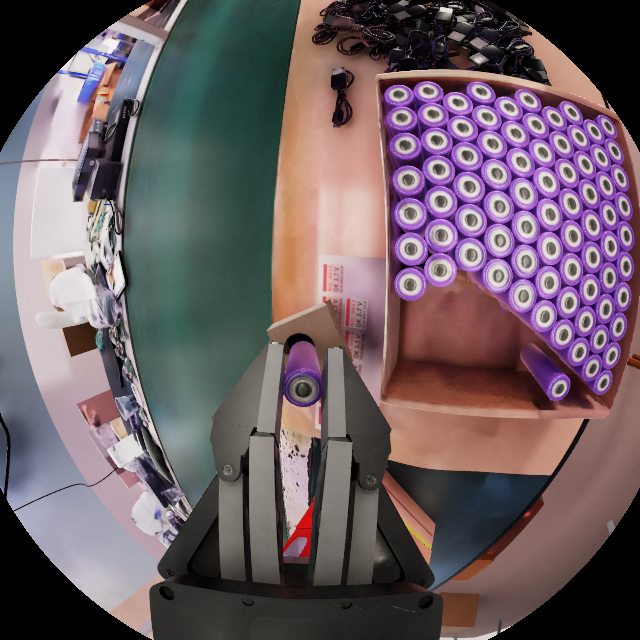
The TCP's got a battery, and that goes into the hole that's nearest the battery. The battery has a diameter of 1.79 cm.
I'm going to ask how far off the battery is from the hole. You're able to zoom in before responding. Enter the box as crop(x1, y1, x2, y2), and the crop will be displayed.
crop(250, 290, 350, 390)
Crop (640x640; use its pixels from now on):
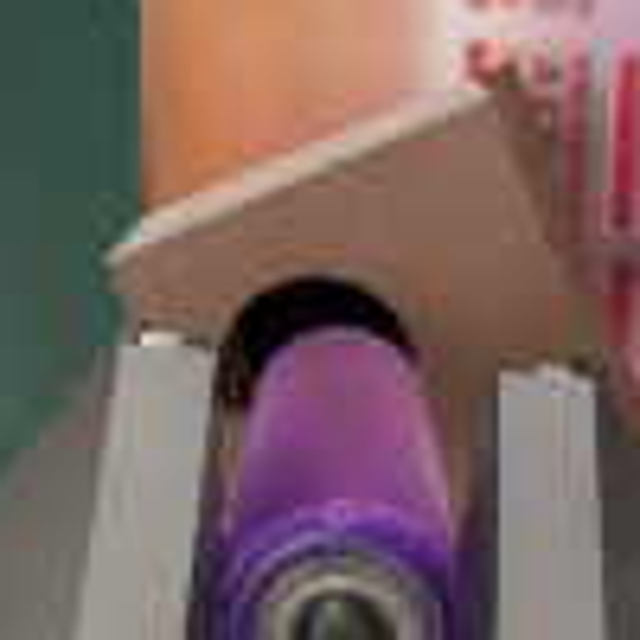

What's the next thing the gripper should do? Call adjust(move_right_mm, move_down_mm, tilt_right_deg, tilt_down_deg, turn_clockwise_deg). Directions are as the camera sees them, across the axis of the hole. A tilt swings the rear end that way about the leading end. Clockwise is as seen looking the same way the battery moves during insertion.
adjust(-2.6, -2.2, 0, 1, 0)

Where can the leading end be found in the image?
(340, 406)

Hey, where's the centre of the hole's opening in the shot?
(316, 373)

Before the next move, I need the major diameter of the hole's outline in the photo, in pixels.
199

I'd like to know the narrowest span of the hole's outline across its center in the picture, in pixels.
191

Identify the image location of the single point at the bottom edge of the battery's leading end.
(341, 488)

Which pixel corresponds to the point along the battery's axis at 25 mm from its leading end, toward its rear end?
(339, 473)

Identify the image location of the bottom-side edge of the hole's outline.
(318, 469)

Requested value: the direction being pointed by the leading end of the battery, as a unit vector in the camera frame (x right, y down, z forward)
[-0.06, -0.11, 0.99]

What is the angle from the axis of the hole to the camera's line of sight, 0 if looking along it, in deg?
14

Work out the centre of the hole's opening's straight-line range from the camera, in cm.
17.6 cm

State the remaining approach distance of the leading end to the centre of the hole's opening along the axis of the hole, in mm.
Unclear from nearly end-on: probably 0 to 11 mm. A side view would help.

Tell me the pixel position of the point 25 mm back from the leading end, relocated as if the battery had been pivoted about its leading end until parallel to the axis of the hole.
(338, 476)

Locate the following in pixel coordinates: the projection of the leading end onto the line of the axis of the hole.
(315, 386)

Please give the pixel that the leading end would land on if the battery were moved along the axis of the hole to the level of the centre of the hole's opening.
(340, 393)
